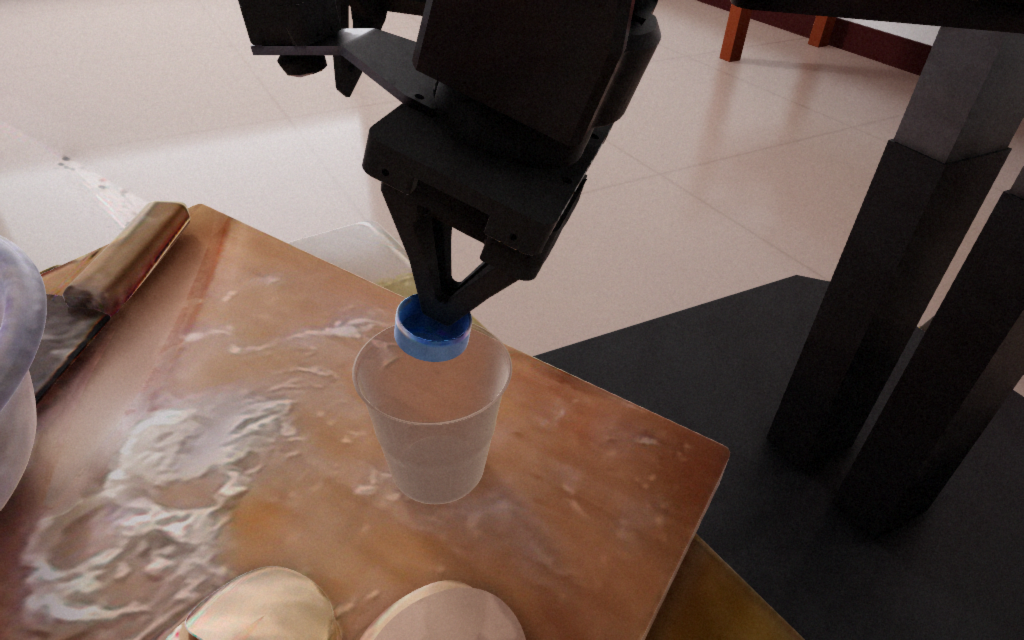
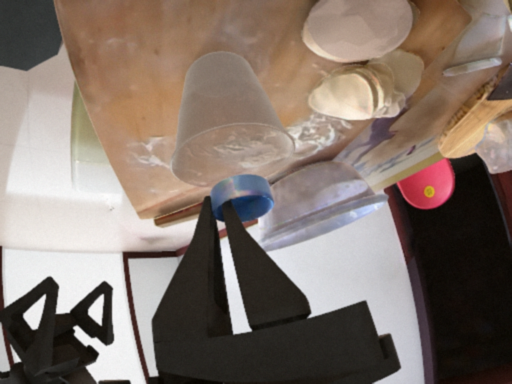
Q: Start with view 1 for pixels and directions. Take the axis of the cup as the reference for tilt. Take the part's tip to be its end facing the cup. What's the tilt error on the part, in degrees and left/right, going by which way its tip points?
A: 8.1° left
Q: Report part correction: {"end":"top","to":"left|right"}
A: {"end":"top","to":"left"}
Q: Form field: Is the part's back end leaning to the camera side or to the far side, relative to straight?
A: The back end leans 3.9° to the camera side.
